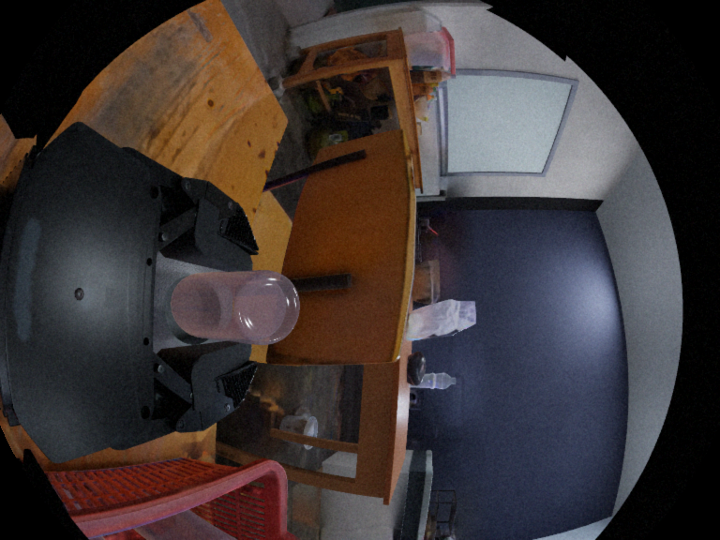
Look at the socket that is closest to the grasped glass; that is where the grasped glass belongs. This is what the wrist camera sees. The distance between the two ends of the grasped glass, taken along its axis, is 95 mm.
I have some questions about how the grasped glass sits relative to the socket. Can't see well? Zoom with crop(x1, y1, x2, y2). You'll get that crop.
crop(100, 180, 340, 420)
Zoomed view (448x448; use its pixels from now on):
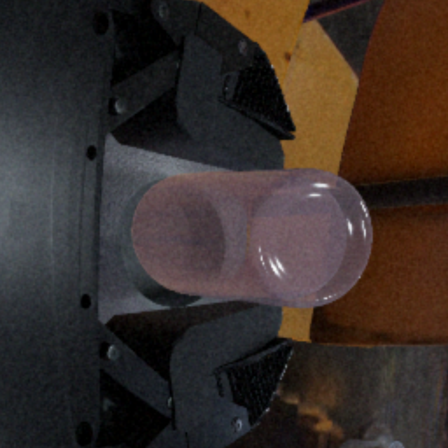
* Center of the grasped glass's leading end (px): x=195, y=233
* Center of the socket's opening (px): x=177, y=245
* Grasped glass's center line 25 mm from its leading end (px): x=220, y=235
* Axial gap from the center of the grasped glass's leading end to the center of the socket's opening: 12.7 mm
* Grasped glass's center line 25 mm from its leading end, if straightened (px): x=232, y=236
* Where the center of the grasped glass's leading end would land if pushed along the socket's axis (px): x=178, y=232
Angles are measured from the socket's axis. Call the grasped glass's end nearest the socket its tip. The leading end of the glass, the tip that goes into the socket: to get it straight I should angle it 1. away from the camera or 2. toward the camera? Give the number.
2
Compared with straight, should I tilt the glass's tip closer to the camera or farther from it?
Closer to the camera.
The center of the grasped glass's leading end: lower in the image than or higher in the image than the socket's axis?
Higher
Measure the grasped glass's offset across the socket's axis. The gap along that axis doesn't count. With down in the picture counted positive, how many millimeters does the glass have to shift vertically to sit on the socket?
6.3 mm
